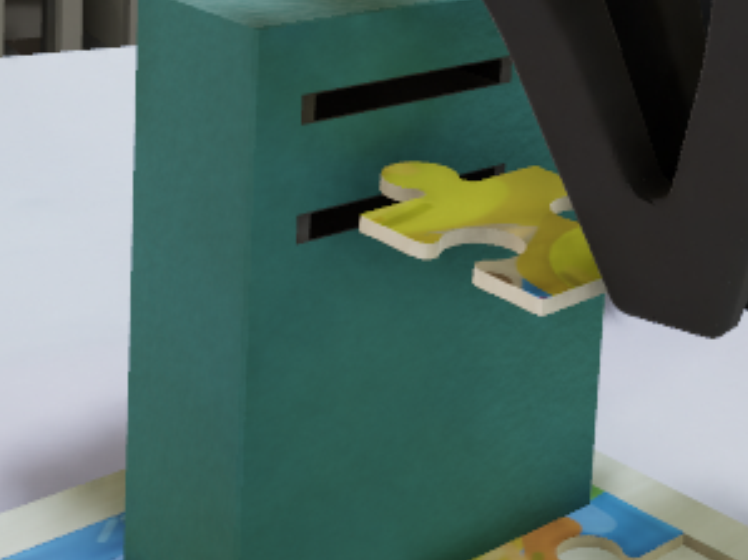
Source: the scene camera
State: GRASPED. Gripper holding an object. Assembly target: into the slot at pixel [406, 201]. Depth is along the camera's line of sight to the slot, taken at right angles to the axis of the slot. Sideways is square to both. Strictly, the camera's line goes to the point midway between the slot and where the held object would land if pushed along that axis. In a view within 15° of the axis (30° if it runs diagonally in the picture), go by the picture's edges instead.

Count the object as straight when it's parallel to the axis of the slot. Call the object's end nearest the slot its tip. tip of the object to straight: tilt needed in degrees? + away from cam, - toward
+3°
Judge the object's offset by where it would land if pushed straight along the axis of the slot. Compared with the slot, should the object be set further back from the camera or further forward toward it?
Further back
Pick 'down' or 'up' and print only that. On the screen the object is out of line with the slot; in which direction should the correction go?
down
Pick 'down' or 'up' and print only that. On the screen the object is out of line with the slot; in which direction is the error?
up
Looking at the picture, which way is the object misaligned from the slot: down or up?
Up
